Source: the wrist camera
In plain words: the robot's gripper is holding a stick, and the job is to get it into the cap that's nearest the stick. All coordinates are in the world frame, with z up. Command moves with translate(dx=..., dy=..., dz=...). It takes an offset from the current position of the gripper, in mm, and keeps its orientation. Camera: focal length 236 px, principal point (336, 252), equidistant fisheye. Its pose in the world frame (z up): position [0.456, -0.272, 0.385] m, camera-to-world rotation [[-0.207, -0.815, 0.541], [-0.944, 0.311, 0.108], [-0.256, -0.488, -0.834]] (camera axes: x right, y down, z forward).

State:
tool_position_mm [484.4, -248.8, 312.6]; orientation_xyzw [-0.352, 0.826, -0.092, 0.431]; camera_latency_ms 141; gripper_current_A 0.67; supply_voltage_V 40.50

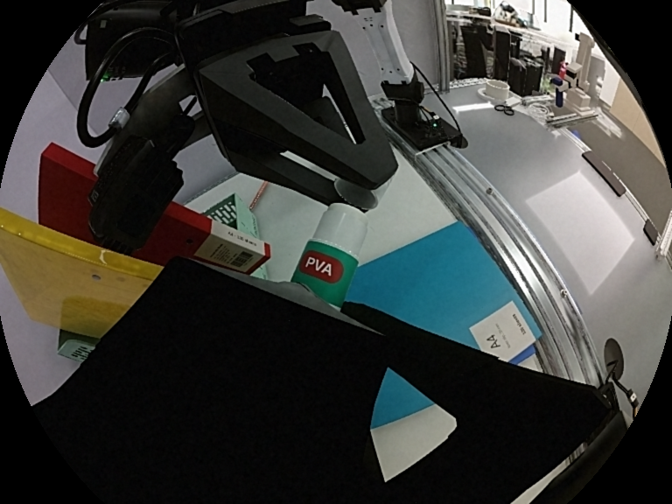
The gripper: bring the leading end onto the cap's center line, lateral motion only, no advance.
translate(dx=2.0, dy=2.0, dz=-1.0)
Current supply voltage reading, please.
40.50 V
